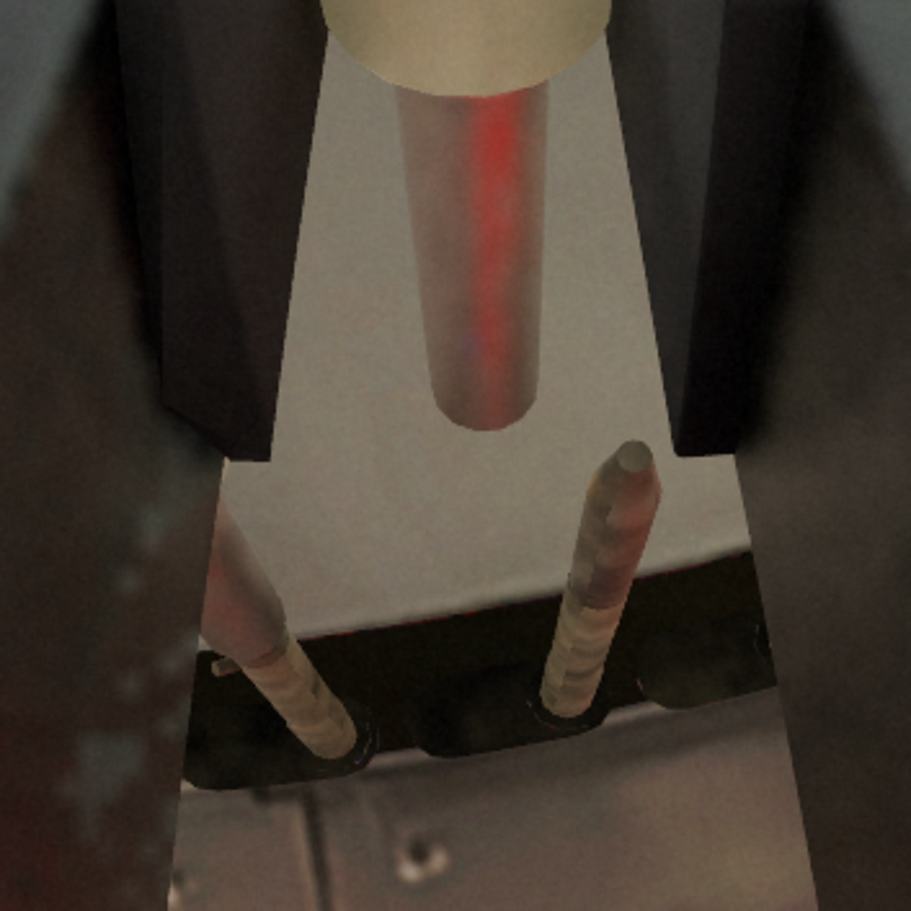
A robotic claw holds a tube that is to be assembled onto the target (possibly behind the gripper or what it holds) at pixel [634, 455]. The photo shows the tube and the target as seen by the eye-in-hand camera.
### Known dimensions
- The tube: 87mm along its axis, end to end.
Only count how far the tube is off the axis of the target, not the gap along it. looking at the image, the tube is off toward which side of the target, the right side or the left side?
the left side
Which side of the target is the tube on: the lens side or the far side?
the far side
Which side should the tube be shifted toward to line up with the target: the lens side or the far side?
the lens side
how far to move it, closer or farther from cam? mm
closer, 6.3 mm
